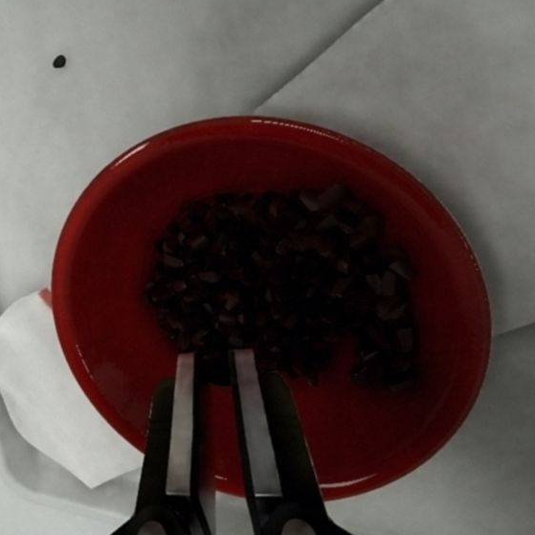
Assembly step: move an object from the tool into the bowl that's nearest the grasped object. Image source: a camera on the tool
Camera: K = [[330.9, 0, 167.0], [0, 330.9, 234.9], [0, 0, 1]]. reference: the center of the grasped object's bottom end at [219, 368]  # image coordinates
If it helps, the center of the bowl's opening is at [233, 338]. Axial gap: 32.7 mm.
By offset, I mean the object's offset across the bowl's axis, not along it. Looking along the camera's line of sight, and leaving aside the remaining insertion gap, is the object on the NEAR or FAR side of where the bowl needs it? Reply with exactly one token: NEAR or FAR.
NEAR
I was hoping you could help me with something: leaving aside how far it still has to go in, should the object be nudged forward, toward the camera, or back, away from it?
back
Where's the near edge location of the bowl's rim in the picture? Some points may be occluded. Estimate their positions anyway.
[284, 138]
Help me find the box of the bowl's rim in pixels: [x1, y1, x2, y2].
[66, 136, 475, 494]
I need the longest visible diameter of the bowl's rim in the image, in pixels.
418
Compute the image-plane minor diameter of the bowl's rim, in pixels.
346
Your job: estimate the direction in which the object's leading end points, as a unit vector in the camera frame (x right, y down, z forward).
[0.15, -0.30, 0.94]
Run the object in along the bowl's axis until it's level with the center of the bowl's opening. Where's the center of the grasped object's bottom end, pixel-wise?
[234, 314]
